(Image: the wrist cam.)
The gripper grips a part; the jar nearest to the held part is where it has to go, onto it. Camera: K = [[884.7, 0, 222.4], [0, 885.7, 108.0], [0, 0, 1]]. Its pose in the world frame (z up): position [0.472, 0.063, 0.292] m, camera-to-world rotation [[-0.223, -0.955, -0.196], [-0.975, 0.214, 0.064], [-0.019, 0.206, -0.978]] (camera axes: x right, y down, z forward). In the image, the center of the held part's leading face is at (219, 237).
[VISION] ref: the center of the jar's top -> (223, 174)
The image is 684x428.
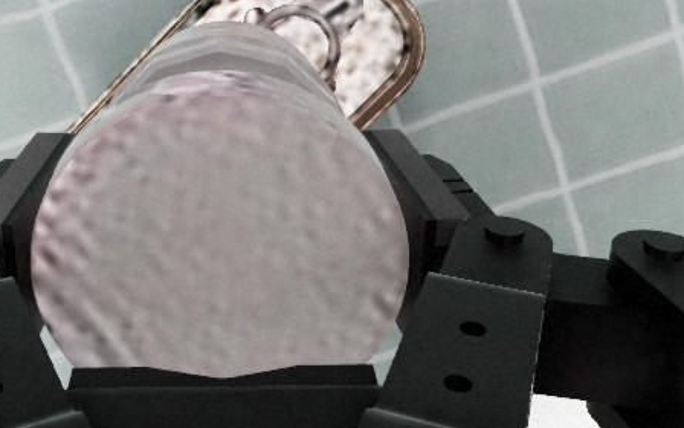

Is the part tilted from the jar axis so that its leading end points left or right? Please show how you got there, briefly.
Leading end at (219, 237)
10 mm back along its center line: (220, 271)
If it were straight, that would be at (217, 262)
The difference has a component of 2.8 px right
At about 6.95 px/mm, that's 2.8 / 6.95 = 0.4 mm
Its rear end leans asin(0.4 / 10) = 2° that way, so its leading end points left
So: Left
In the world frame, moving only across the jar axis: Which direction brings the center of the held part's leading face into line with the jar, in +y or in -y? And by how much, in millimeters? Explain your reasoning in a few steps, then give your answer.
Move right ≈ 0.0 mm, along [-0.28, -0.96, 0.00]
Move away from the camera ≈ -2.1 mm, along [-0.96, 0.28, 0.00]
y: 0.0 × -0.96 + -2.1 × 0.28 = -0.6 mm
So: -y, 0.6 mm
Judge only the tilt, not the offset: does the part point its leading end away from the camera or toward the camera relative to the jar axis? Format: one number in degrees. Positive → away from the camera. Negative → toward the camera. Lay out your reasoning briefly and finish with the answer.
If it were straight, the part would be seen about 20° from end-on
It's seen about 28° from end-on
Its rear end leans 28 - 20 = 8° away from the camera, so its leading end points toward the camera
So: -8
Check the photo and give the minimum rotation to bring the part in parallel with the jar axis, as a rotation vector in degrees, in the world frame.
[0, 8, 0]
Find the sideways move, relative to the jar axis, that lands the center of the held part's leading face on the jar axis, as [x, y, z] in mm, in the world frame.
[2.1, -0.6, 0.0]
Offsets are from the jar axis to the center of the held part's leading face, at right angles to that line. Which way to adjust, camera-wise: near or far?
Near.
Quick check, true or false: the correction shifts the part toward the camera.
True
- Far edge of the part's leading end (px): (208, 384)
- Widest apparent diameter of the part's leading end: 352 px
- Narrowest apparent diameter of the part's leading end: 314 px
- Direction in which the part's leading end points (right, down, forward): [-0.01, -0.34, 0.94]
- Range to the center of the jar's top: 16.4 cm
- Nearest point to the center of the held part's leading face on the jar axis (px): (220, 224)
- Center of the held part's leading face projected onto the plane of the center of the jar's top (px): (222, 186)
